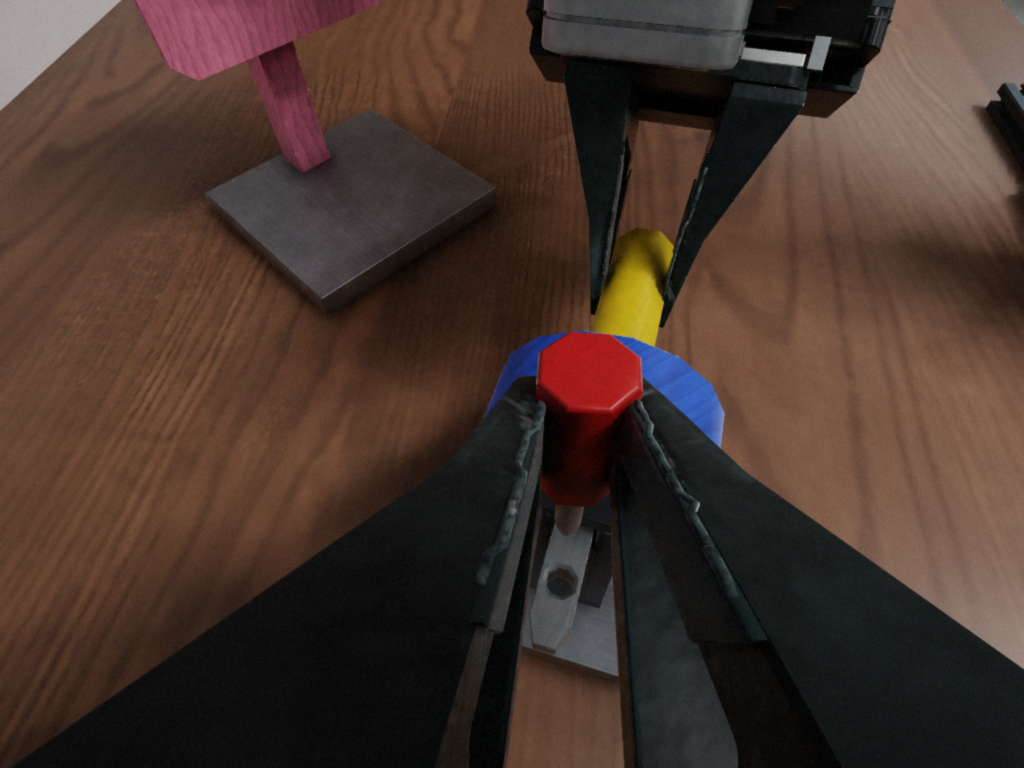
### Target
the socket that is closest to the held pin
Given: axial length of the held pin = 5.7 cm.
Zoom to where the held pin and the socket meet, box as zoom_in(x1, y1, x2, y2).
zoom_in(480, 460, 660, 640)
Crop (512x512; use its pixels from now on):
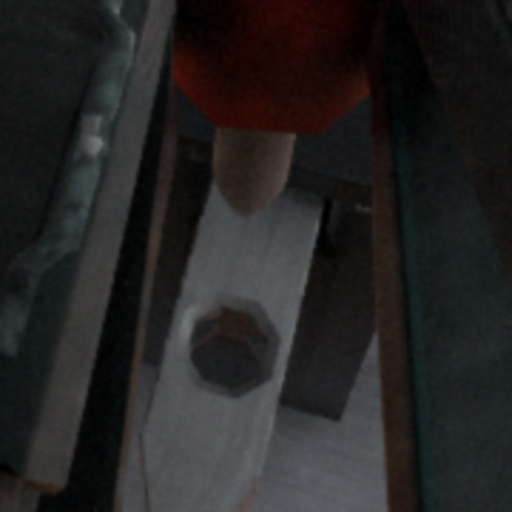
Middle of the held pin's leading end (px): (245, 203)
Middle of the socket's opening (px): (228, 343)
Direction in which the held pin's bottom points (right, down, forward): [0.01, 0.61, 0.79]
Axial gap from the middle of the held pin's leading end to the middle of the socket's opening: 28 mm
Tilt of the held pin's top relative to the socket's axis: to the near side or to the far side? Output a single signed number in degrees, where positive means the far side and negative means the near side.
3
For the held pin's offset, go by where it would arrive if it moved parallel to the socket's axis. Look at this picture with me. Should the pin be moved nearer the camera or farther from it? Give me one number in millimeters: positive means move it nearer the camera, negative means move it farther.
+3 mm
